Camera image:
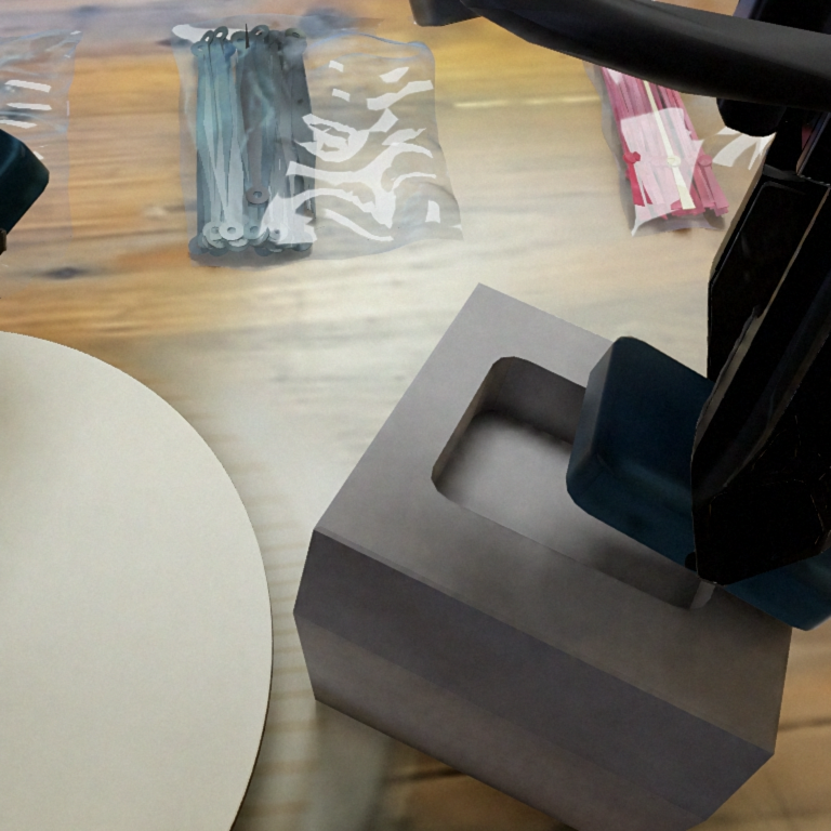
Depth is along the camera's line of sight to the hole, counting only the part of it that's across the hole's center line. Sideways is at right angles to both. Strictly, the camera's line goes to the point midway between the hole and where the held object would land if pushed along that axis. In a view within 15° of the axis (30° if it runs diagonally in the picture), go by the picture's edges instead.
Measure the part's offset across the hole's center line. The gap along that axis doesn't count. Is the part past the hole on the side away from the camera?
No
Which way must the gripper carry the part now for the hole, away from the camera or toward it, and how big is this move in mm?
Away from the camera, 2.2 mm.
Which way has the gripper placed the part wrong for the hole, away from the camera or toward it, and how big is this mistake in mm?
Toward the camera, 2.2 mm.
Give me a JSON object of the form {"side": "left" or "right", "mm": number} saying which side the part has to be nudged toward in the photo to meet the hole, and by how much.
{"side": "left", "mm": 20.1}
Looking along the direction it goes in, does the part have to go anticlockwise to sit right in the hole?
No
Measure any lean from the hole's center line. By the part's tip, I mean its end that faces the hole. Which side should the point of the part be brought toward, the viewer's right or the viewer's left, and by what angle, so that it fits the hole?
The viewer's right, 10°
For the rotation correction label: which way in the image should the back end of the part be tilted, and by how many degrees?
Left, 10°
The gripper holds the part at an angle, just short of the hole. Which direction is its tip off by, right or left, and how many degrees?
Left, 10 degrees
